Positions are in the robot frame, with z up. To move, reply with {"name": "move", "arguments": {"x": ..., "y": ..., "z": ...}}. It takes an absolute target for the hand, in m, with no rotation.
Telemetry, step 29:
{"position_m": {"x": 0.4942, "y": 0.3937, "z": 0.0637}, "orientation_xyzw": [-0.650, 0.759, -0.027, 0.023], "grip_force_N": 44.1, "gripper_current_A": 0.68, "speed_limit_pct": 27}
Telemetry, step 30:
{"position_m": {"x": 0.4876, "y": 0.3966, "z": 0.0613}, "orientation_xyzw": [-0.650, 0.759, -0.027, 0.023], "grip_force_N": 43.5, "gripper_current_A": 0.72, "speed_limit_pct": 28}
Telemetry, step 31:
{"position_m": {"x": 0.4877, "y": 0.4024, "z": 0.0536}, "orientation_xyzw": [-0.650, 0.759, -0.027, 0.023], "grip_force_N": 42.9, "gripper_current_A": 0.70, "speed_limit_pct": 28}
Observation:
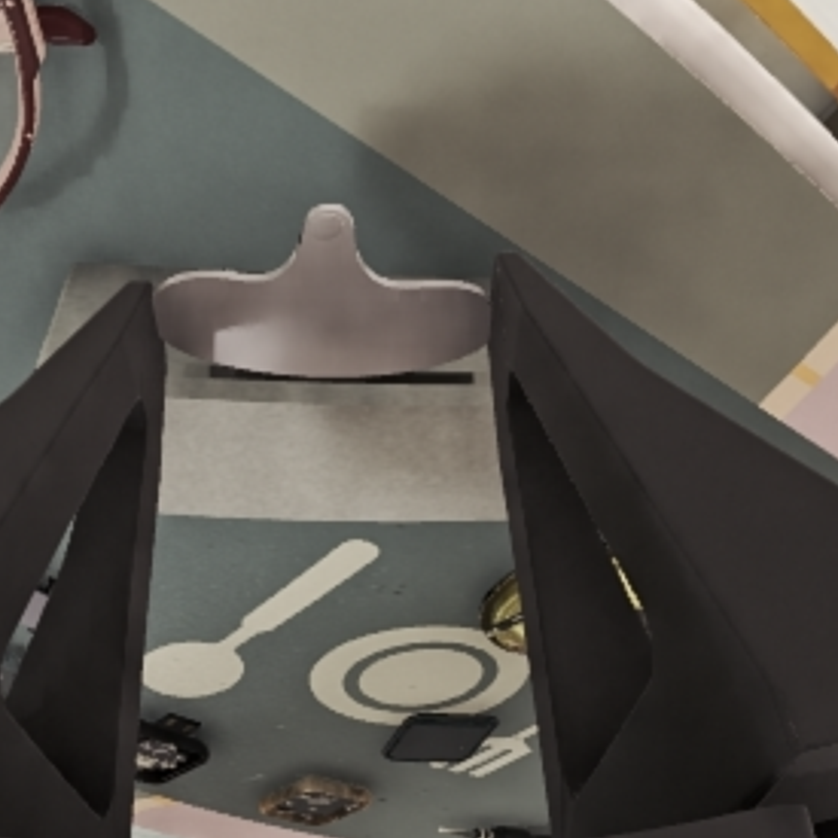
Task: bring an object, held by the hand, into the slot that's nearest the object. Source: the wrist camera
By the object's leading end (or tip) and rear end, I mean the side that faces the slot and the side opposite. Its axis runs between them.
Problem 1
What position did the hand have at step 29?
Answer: {"x": 0.4942, "y": 0.3937, "z": 0.0637}
